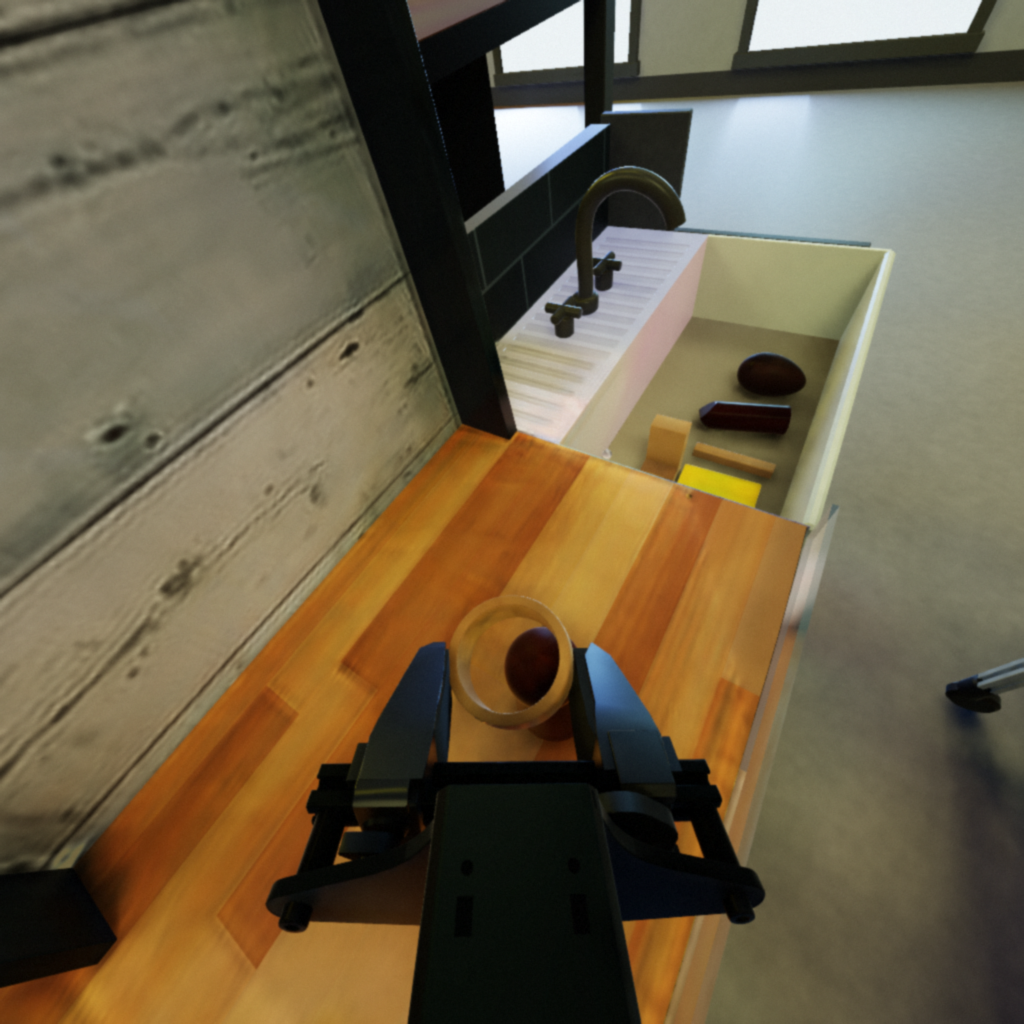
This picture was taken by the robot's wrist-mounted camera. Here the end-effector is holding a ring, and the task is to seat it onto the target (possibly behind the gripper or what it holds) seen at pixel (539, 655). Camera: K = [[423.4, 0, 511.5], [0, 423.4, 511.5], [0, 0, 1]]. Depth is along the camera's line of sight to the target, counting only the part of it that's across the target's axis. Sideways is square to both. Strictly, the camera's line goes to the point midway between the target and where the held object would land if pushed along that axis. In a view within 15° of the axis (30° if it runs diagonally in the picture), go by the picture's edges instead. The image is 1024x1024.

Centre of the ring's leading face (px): (516,664)
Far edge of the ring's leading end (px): (495,613)
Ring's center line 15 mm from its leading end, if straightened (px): (509,651)
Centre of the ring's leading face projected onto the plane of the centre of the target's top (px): (517,667)
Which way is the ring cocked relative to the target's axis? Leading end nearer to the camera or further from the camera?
Further
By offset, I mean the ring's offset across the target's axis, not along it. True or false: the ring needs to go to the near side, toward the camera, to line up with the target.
False
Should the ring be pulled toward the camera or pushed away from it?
pushed
